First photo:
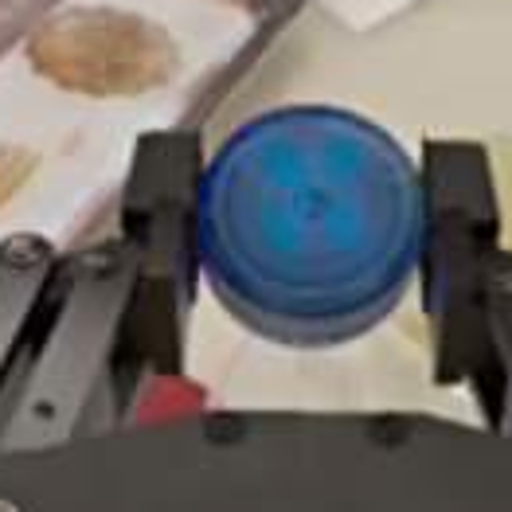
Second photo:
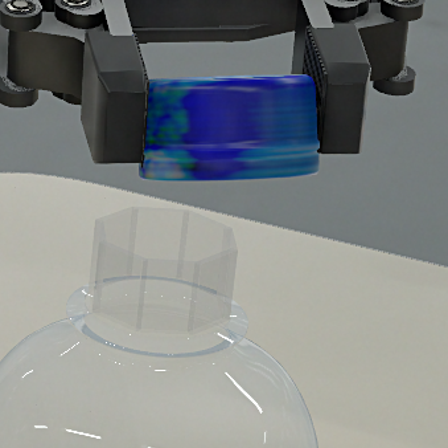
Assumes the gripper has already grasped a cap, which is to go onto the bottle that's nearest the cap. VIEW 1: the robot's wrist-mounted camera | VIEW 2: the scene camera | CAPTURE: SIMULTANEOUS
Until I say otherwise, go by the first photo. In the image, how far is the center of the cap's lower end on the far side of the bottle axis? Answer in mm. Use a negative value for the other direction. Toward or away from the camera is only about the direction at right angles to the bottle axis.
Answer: 2.2
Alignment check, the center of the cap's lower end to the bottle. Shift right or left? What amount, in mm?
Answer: right, 9.6 mm
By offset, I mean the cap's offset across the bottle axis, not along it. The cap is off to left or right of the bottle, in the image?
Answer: Left
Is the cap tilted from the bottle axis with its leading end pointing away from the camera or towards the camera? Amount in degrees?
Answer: away, 19.9 degrees
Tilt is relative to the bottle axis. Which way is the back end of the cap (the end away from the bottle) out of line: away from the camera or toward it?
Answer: Toward it
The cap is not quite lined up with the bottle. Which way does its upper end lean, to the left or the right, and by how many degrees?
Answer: To the right, 3.8°
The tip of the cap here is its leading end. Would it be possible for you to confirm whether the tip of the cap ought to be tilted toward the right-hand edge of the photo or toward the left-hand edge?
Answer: It ought to be tilted toward the right-hand edge.
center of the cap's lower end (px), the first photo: (308, 245)
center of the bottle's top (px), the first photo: (376, 304)
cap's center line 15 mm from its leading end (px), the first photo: (311, 208)
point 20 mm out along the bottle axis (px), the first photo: (375, 219)
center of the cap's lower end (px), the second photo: (229, 175)
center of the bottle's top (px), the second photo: (165, 234)
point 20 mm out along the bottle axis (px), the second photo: (177, 128)
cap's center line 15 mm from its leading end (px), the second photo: (226, 89)
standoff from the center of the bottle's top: 12.3 mm
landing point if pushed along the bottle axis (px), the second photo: (221, 241)
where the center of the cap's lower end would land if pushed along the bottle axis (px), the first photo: (312, 296)
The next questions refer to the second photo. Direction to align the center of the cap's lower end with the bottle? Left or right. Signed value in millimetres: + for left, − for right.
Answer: 9.9
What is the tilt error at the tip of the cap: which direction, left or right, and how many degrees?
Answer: Right, 8.2°
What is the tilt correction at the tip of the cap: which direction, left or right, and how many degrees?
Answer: Left, 8.2°
